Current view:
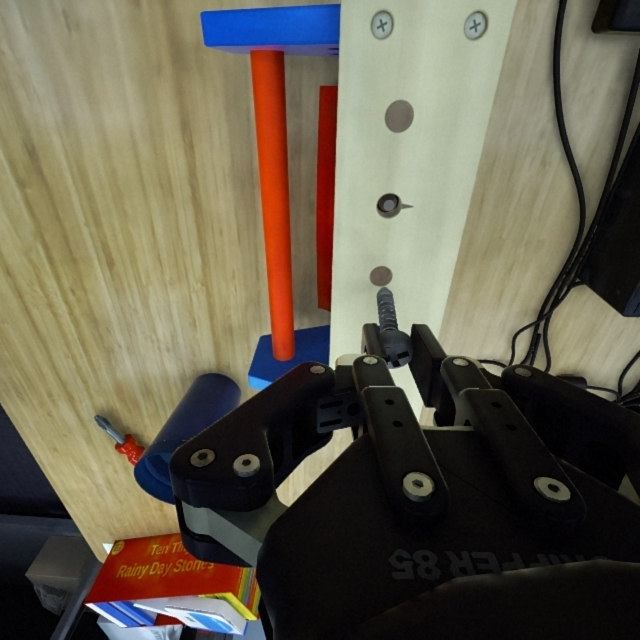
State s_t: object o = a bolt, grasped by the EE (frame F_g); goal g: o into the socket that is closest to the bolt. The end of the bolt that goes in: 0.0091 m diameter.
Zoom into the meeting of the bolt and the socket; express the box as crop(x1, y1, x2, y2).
crop(330, 250, 430, 350)
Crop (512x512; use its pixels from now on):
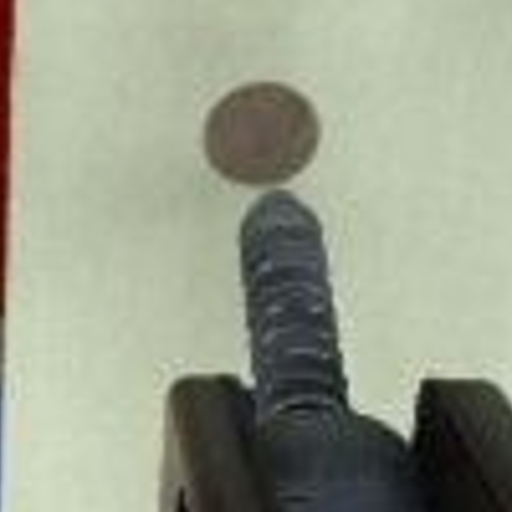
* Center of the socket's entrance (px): (261, 135)
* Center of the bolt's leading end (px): (276, 209)
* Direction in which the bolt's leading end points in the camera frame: [0.05, -0.67, 0.74]
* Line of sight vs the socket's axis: 27 degrees
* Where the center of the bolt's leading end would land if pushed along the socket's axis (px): (268, 170)
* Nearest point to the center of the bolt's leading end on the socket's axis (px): (269, 174)
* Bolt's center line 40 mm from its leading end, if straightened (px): (318, 420)
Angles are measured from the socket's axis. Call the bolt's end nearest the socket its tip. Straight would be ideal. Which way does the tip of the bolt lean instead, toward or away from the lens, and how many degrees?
Toward the lens, 8°
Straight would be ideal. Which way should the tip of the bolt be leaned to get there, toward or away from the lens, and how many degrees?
Away from the lens, 8°
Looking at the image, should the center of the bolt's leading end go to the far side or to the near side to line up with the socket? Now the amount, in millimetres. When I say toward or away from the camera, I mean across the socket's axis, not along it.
Near side, 4 mm
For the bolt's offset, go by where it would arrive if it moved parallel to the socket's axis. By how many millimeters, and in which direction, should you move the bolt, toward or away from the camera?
4 mm toward the camera
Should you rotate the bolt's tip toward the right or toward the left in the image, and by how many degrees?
Toward the left, 2°
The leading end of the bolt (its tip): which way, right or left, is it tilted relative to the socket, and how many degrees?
Right, 2°
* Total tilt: 9 degrees
